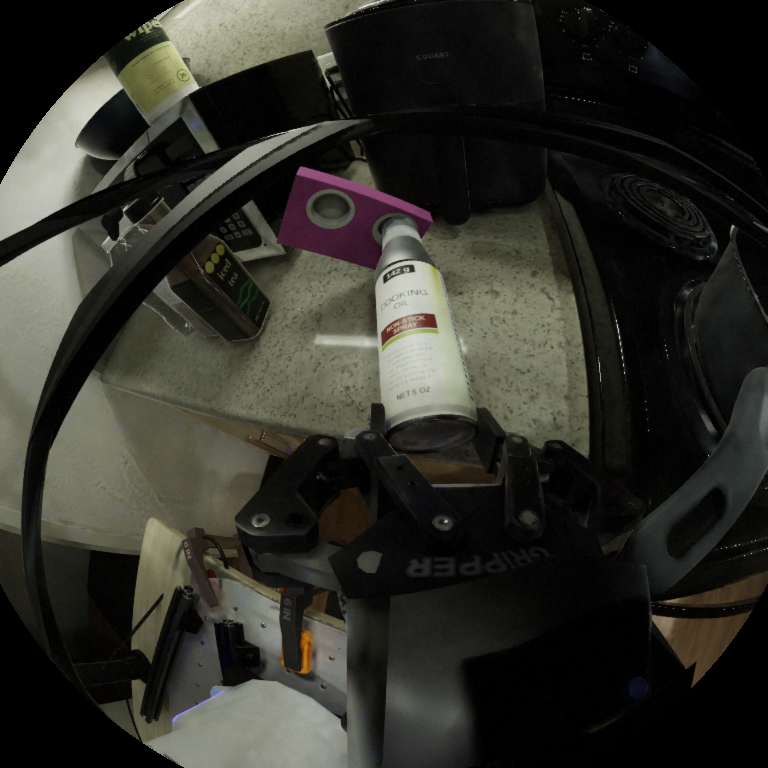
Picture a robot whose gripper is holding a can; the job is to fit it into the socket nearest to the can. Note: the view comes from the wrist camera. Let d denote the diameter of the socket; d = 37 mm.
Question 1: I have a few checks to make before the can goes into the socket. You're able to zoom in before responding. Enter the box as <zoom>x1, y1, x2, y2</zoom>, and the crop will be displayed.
<zoom>340, 190, 480, 330</zoom>
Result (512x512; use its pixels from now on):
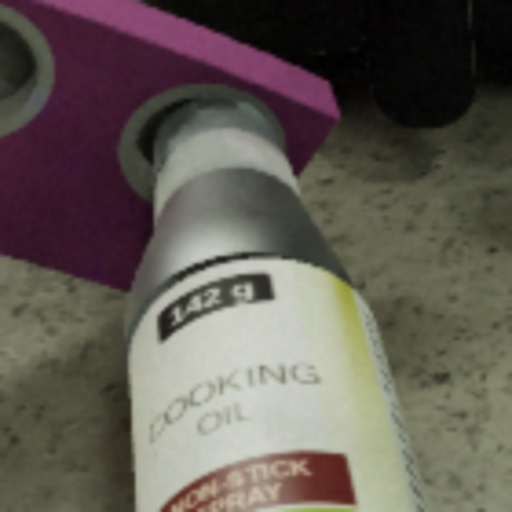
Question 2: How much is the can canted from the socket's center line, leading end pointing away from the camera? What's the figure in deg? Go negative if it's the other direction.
+4
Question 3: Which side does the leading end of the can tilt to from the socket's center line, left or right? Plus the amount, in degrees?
Left, 1 deg
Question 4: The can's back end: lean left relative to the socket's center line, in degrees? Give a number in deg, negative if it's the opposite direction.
-1
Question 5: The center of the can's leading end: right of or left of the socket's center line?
Right
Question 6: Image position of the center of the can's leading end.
[215, 147]
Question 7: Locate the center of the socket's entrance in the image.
[202, 152]
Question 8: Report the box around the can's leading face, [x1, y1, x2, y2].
[153, 95, 277, 197]
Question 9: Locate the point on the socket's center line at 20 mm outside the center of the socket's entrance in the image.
[208, 194]
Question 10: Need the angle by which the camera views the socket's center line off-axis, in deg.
34 deg
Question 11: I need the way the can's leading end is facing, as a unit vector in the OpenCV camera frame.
[-0.05, -0.86, 0.51]
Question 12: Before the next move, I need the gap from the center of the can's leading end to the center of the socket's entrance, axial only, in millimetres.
1.2 mm
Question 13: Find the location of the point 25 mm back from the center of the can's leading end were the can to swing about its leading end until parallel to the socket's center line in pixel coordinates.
[222, 200]
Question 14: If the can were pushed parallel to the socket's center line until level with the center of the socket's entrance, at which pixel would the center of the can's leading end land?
[215, 145]
